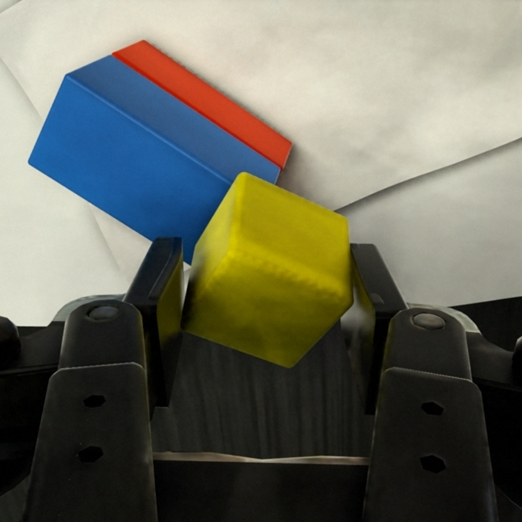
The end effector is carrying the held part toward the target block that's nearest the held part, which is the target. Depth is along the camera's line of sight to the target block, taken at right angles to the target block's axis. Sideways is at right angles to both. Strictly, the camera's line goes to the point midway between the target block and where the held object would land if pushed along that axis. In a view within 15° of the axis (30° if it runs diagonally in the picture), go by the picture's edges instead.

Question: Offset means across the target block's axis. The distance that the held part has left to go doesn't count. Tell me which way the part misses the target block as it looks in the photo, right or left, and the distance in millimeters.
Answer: Right, 32.8 millimeters
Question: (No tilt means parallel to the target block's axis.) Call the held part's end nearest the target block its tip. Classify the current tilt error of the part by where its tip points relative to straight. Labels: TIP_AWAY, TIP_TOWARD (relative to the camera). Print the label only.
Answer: TIP_TOWARD
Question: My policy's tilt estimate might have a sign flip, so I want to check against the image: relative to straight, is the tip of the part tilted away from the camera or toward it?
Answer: The tip is tilted toward the camera.
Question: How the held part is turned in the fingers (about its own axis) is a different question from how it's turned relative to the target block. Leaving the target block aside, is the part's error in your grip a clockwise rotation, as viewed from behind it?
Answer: Yes
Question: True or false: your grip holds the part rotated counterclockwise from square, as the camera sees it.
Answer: False
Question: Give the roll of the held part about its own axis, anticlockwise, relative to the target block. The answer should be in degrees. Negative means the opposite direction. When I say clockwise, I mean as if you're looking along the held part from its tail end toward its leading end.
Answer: 3.5
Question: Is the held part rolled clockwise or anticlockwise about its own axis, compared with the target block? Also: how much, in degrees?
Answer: 3.5° anticlockwise
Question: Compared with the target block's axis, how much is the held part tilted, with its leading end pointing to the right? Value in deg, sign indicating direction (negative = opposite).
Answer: -13.0
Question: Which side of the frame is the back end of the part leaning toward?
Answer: Right
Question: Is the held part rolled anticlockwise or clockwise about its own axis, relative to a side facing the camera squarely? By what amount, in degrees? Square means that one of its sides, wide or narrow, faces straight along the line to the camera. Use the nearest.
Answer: 24.6° clockwise
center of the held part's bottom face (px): (269, 231)
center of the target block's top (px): (144, 184)
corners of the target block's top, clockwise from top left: (64, 71), (268, 205), (213, 282), (24, 164)
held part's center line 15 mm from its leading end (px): (266, 275)
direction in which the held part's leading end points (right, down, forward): [0.06, -0.70, 0.71]
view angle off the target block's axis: 28.9°
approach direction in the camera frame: [0.16, -0.47, 0.87]
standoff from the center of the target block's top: 7.7 mm
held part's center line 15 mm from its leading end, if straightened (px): (259, 259)
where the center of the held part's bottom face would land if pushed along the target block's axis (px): (274, 218)
